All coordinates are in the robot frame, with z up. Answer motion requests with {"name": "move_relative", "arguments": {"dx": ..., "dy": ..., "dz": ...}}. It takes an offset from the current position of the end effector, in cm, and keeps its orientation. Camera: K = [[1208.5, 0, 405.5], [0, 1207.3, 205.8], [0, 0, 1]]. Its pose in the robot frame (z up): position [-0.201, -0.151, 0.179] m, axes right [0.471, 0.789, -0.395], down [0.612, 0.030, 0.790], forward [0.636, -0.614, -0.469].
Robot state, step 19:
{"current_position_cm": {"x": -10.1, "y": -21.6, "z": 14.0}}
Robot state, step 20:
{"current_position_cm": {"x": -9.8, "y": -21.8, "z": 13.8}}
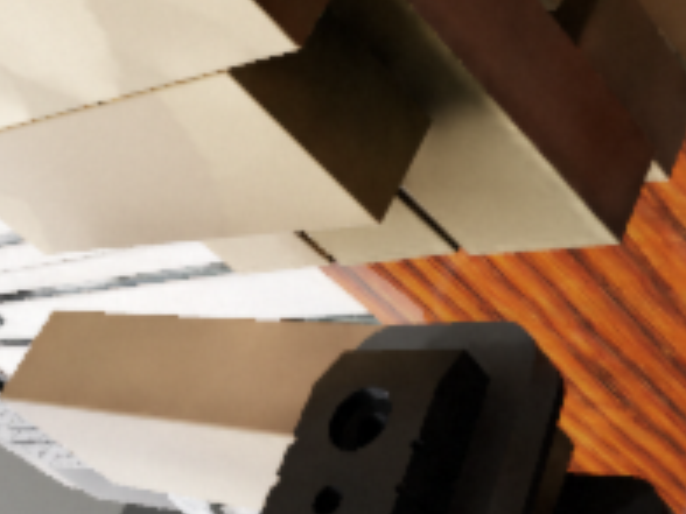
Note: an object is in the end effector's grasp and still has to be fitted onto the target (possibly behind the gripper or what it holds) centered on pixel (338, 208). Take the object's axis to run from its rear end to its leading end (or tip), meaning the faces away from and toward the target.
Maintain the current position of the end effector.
{"name": "move_relative", "arguments": {"dx": 0.0, "dy": 0.0, "dz": 0.0}}
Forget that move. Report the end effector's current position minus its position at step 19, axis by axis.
{"x": 0.3, "y": -0.2, "z": -0.2}
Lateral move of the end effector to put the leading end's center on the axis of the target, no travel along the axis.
{"name": "move_relative", "arguments": {"dx": -0.5, "dy": -0.1, "dz": 0.0}}
